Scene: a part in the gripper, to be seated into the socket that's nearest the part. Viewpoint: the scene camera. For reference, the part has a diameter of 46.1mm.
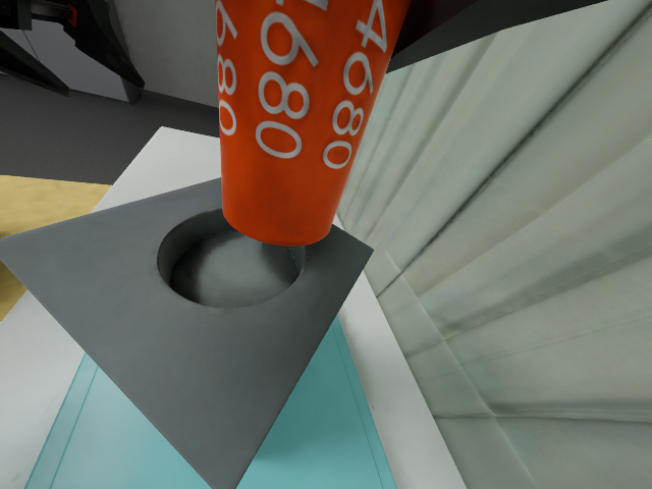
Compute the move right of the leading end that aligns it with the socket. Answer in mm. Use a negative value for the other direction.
-14.3
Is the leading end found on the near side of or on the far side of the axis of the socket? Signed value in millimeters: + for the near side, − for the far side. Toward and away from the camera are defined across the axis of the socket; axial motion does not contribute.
-15.2
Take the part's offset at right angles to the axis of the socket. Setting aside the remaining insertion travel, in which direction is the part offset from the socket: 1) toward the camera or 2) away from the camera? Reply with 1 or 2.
2
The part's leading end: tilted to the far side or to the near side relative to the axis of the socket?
near side
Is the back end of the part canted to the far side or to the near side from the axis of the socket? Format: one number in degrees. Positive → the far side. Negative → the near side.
+8
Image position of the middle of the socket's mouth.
[241, 247]
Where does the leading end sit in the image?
[281, 214]
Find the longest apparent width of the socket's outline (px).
147
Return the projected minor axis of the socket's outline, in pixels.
100
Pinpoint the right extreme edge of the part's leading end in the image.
[329, 221]
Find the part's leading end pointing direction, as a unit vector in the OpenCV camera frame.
[-0.28, 0.77, 0.57]
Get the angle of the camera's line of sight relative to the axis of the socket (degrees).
42
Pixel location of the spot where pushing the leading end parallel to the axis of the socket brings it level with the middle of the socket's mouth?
[278, 226]
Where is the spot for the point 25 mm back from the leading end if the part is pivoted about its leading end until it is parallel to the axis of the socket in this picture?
[290, 159]
